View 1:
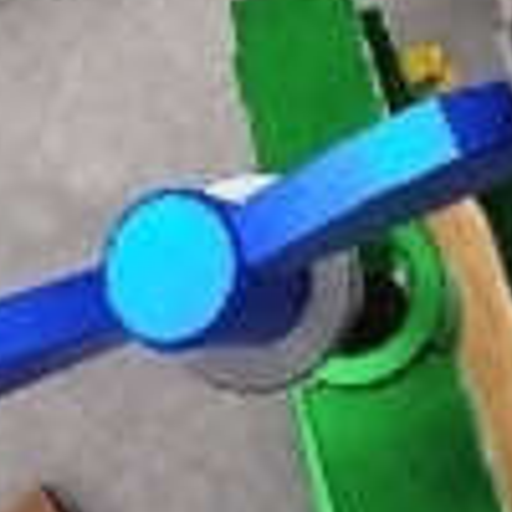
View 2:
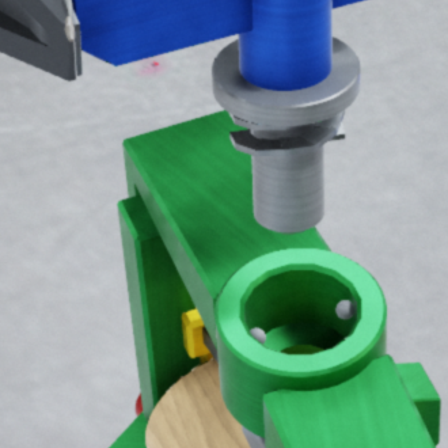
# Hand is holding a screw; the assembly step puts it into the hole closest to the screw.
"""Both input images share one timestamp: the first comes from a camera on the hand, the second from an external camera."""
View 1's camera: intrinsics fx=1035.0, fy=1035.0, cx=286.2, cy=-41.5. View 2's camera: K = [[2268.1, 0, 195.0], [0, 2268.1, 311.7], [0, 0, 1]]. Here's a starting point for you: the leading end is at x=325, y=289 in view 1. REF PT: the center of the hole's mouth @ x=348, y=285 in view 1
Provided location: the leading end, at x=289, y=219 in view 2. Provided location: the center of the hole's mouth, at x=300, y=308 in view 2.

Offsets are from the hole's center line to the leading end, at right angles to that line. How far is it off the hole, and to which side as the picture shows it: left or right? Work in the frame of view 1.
1 mm to the right
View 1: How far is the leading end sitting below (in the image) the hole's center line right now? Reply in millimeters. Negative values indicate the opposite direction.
5
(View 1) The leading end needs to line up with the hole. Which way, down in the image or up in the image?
up
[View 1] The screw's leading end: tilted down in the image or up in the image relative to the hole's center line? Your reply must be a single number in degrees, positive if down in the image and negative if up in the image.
-10
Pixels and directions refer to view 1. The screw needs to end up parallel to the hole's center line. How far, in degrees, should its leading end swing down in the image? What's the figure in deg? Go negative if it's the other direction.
10
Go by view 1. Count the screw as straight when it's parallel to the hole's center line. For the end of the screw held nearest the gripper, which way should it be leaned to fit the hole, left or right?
right
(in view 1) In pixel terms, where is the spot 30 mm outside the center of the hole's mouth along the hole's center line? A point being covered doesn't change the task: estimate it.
x=295, y=232
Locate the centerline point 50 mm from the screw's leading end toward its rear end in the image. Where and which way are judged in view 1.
x=179, y=268
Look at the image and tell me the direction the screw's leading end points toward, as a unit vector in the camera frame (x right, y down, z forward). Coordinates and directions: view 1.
[0.31, 0.32, 0.89]
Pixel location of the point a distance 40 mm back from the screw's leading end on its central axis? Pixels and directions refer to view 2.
x=284, y=14
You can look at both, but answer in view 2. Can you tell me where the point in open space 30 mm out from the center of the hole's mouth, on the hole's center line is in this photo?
x=296, y=188
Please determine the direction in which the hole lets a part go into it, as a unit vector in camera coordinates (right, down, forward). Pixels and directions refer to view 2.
[0.06, 0.66, 0.75]
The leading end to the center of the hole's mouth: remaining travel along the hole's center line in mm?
18 mm
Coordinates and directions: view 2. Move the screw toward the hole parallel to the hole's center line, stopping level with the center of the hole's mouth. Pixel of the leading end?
x=292, y=289
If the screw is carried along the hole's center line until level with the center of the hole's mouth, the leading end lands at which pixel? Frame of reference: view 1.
x=354, y=316
